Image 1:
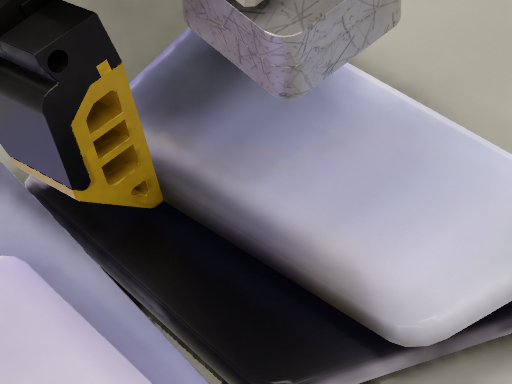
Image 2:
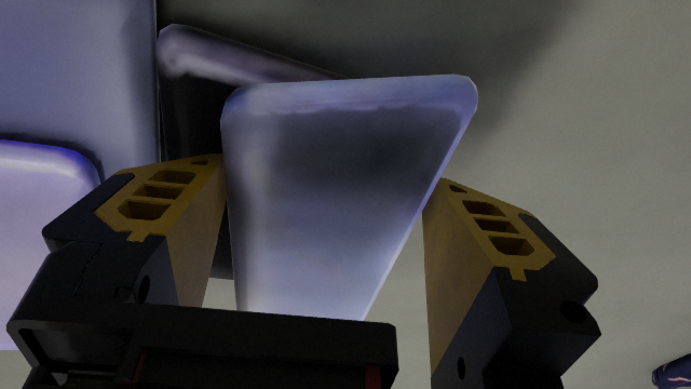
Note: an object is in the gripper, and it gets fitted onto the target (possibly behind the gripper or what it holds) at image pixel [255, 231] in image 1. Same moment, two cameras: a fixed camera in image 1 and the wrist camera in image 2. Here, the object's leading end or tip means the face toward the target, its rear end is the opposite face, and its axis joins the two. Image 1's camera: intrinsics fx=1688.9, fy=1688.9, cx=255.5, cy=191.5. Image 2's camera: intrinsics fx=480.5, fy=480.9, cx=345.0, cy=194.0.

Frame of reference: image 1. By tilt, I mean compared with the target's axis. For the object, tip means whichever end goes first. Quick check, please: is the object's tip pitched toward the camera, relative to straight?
No
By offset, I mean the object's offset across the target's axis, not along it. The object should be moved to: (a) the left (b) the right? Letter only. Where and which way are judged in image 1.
a
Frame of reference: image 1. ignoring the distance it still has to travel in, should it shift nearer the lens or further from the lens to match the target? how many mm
nearer the lens, 5.9 mm
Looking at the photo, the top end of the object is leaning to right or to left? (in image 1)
left
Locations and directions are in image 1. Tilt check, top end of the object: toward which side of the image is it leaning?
Left
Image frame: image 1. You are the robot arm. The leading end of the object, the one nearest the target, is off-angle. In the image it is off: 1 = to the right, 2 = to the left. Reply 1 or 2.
1
